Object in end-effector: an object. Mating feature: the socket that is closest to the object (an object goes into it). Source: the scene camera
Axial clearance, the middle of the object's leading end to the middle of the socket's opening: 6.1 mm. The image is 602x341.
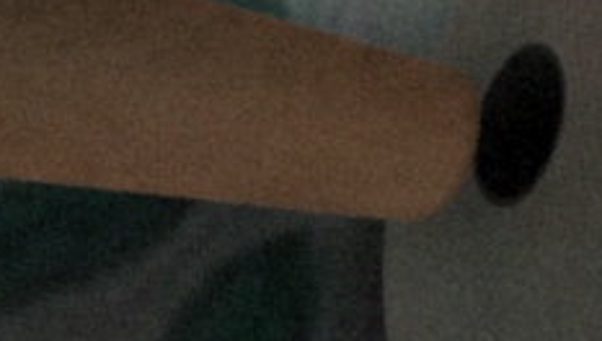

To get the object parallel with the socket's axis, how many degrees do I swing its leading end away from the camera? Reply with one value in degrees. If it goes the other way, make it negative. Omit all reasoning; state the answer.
-0.2
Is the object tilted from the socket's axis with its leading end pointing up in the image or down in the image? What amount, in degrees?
up, 0.5°
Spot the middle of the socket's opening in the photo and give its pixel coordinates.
[517, 119]
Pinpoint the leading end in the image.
[460, 145]
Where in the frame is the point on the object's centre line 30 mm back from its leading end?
[168, 88]
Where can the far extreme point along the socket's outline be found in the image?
[482, 112]
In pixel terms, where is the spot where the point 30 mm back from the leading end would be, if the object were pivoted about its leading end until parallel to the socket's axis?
[170, 85]
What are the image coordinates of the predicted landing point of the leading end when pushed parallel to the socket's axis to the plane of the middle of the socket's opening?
[503, 154]
